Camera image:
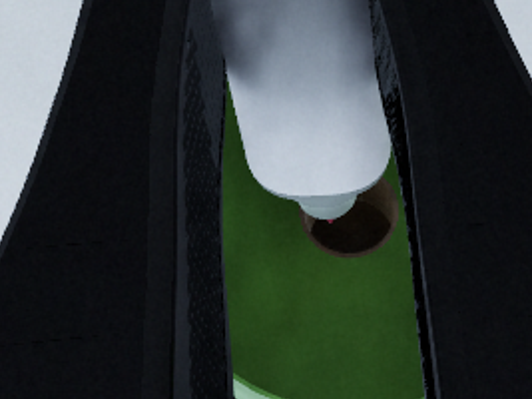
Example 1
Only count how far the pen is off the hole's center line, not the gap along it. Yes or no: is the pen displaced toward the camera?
Yes

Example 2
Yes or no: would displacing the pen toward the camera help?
No

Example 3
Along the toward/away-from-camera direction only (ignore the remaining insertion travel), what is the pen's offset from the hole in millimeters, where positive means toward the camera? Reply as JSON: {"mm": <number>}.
{"mm": 2}

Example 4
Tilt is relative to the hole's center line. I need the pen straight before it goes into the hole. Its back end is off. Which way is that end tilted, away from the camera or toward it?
Away from the camera.

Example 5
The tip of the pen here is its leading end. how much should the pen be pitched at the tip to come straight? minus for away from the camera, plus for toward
-7.1°

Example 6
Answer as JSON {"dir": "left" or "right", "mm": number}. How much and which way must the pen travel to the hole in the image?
{"dir": "right", "mm": 2}

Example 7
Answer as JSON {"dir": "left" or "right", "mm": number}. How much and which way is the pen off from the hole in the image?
{"dir": "left", "mm": 2}

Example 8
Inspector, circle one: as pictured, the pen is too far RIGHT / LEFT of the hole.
Left
